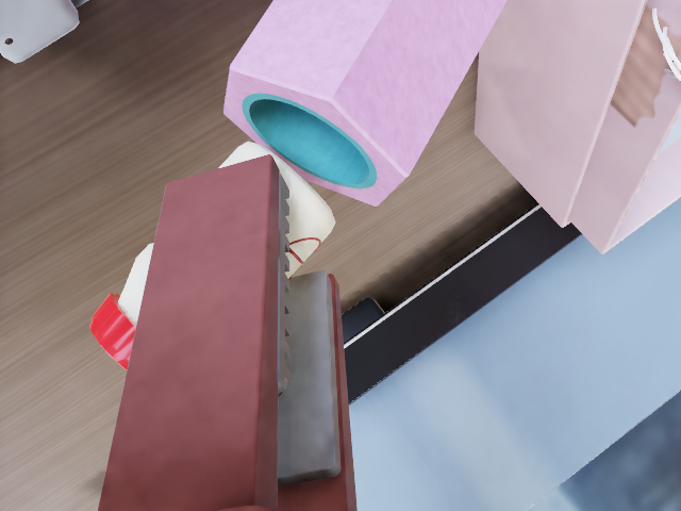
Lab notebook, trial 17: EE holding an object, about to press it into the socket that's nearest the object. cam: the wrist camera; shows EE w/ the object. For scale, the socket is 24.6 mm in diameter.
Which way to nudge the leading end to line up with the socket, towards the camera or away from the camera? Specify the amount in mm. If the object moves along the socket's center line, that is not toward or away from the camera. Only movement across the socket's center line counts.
towards, 6.4 mm
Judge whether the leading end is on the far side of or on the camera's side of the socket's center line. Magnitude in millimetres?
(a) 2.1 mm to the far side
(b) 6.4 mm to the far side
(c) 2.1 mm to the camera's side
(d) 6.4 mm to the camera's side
b
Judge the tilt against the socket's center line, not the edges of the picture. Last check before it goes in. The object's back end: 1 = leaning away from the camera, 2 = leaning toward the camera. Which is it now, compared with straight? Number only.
1
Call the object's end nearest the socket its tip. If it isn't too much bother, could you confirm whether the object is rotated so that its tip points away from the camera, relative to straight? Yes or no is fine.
No
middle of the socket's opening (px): (308, 143)
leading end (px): (295, 179)
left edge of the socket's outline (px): (249, 106)
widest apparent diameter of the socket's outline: 138 px
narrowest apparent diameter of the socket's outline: 49 px
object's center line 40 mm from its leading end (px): (146, 340)
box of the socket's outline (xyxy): [249, 99, 369, 184]
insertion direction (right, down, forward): [0.48, -0.84, 0.26]
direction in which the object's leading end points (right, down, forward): [0.67, -0.74, 0.07]
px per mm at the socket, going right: 5.6
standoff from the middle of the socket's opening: 4.9 mm
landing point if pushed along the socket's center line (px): (307, 157)
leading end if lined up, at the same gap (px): (295, 165)
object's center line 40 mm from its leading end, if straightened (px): (179, 368)
